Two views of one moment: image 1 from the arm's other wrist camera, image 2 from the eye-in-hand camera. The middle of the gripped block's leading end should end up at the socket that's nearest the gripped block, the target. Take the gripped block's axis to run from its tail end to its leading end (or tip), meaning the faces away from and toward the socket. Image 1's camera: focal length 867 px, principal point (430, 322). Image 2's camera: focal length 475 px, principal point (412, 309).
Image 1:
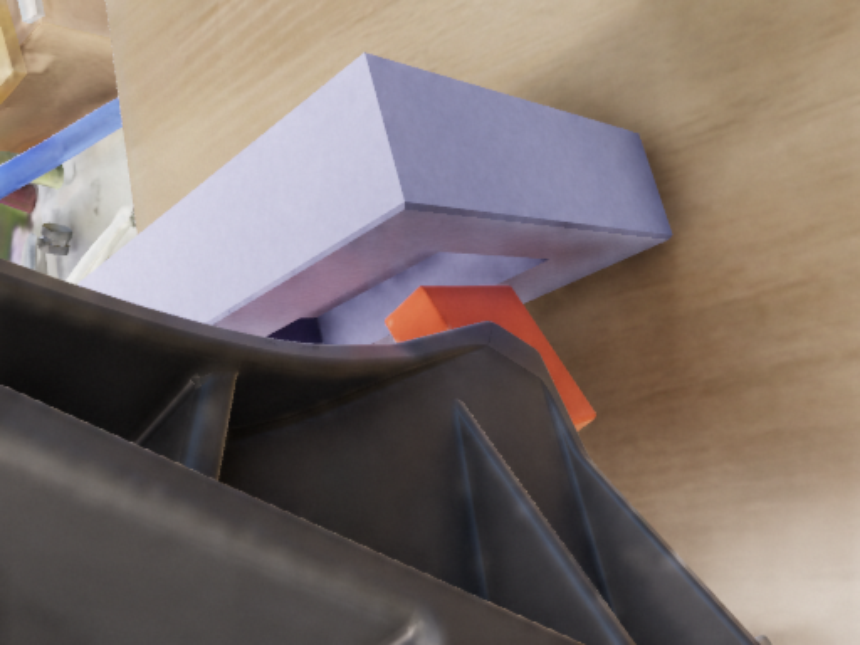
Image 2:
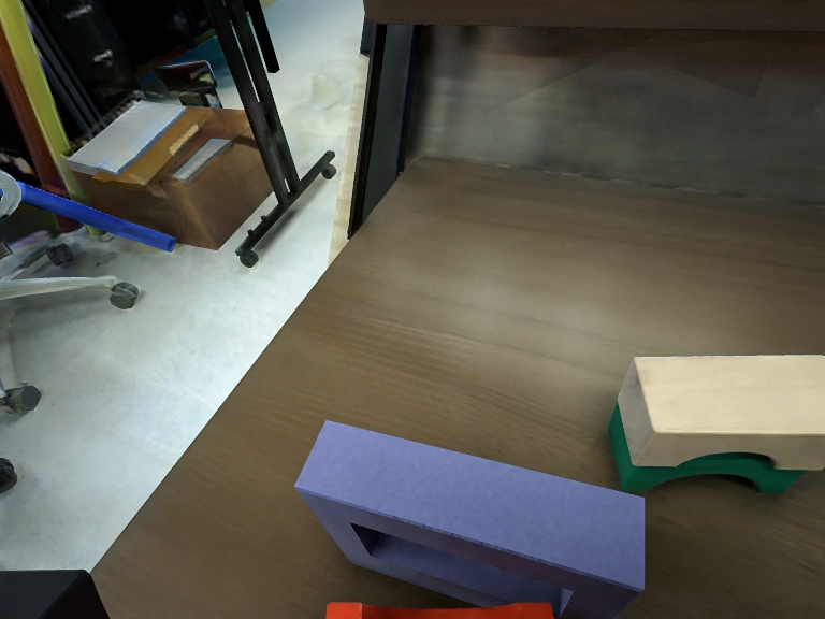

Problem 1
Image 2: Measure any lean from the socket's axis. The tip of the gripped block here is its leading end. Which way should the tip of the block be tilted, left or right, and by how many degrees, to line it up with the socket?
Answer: Right, 17 degrees

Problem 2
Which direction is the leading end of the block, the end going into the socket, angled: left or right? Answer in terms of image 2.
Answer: left

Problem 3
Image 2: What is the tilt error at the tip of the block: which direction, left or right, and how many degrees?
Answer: Left, 17°

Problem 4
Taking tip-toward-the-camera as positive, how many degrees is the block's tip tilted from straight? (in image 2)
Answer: 4 degrees

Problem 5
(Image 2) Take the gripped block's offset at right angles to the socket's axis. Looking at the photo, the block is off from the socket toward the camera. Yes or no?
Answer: Yes

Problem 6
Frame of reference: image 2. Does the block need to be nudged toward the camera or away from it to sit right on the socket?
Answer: Away from it

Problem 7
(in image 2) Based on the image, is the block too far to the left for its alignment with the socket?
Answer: Yes
